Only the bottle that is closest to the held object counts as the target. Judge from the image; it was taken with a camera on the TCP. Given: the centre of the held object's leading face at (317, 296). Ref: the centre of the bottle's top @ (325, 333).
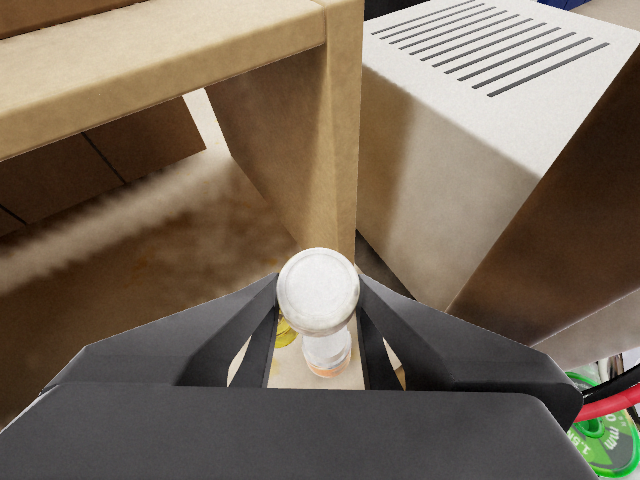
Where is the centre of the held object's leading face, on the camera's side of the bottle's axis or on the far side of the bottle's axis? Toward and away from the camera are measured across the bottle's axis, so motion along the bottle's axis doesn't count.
Far side
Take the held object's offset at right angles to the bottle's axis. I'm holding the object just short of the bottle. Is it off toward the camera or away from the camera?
It's off away from the camera.
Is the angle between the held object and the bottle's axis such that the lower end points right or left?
Left
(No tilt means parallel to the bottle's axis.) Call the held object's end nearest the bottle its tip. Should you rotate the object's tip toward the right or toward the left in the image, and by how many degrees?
Toward the right, 4°
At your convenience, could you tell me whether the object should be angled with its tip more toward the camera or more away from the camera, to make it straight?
Toward
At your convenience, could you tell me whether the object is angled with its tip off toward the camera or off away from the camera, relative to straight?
Away
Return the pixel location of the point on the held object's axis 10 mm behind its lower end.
(318, 288)
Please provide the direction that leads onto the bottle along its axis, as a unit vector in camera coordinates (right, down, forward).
[0.08, 0.58, 0.81]
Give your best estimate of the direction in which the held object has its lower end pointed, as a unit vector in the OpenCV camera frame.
[-0.01, 0.49, 0.87]
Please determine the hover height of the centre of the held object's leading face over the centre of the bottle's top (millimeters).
44.1 mm
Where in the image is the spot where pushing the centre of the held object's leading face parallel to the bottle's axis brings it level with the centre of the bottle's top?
(324, 331)
